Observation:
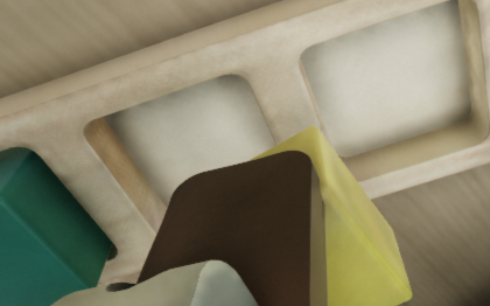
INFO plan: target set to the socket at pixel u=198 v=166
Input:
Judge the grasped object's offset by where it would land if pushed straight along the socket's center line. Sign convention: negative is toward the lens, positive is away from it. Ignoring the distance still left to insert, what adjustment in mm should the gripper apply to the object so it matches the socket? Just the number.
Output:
6.8
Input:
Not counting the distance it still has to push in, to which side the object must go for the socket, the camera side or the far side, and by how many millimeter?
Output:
To the far side, 6.8 mm.
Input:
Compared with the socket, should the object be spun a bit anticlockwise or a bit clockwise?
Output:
clockwise
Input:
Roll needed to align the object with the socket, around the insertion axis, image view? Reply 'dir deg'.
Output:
cw 14
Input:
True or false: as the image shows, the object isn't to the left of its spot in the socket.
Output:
True
